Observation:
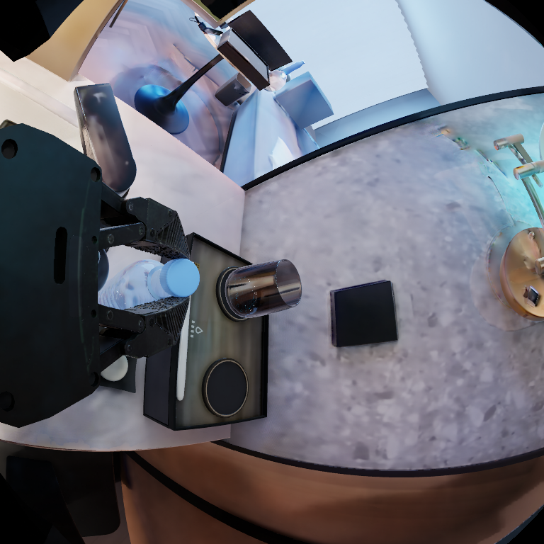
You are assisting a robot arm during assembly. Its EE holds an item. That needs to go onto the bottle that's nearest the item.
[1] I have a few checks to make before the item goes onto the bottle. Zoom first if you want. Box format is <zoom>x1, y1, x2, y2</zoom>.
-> <zoom>130, 220, 230, 320</zoom>
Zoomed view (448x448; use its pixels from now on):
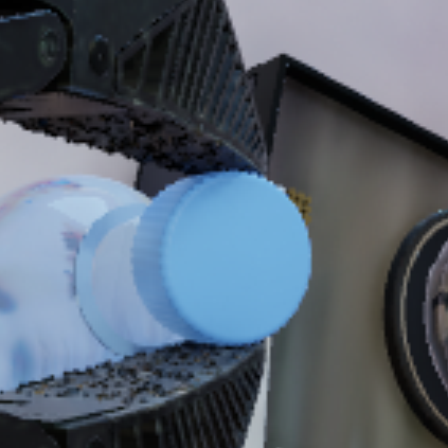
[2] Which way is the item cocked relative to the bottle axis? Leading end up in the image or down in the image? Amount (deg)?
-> up, 8 degrees
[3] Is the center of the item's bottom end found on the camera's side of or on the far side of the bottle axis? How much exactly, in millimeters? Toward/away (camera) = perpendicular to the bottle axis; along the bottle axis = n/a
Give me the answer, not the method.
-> camera's side, 0.3 mm
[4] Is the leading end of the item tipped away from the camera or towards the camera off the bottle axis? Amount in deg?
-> away, 11 degrees
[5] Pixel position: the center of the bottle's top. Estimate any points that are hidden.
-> (172, 273)
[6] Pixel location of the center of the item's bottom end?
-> (206, 258)
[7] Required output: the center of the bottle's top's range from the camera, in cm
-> 21.8 cm
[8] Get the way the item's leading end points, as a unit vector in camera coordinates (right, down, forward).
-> [-0.74, 0.02, 0.67]
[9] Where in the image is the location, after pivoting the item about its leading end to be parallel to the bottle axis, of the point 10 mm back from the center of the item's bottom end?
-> (236, 247)
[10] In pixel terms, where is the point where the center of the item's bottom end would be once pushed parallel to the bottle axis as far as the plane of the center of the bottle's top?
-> (170, 271)
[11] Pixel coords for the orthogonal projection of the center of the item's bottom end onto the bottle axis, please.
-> (208, 259)
